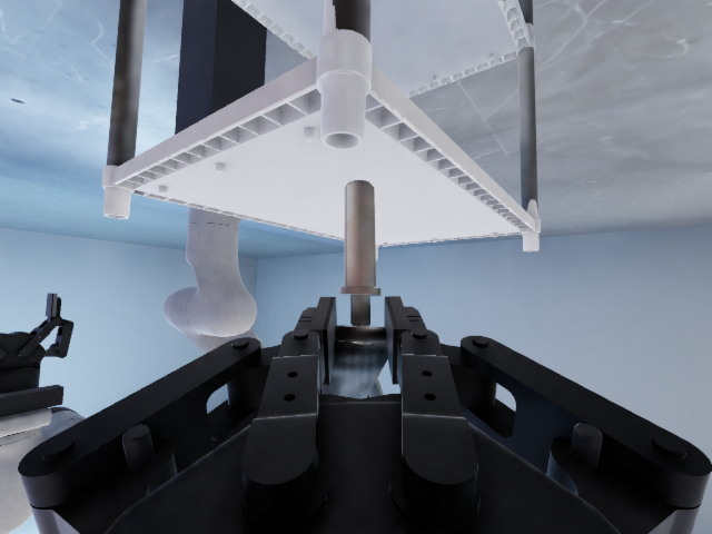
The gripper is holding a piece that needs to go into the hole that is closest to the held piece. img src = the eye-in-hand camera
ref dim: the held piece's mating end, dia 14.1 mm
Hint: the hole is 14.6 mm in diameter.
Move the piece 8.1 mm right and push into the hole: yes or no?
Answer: No. That move goes the wrong way. Move the piece 8.1 mm left. Then push it straight in.

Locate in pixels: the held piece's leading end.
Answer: (359, 183)

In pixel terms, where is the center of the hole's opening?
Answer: (342, 141)

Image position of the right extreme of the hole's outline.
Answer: (359, 141)

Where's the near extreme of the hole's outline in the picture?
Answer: (342, 133)

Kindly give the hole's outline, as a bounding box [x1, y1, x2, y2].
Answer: [326, 133, 358, 148]

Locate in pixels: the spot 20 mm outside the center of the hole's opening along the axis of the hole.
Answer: (341, 183)

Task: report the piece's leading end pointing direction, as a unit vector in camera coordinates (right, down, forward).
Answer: [0.02, -1.00, 0.06]

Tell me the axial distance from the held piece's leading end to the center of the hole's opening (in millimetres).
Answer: 19.6 mm

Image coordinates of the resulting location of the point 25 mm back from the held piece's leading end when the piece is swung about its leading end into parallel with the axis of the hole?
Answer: (358, 237)

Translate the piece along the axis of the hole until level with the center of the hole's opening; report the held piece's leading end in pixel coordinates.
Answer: (360, 141)
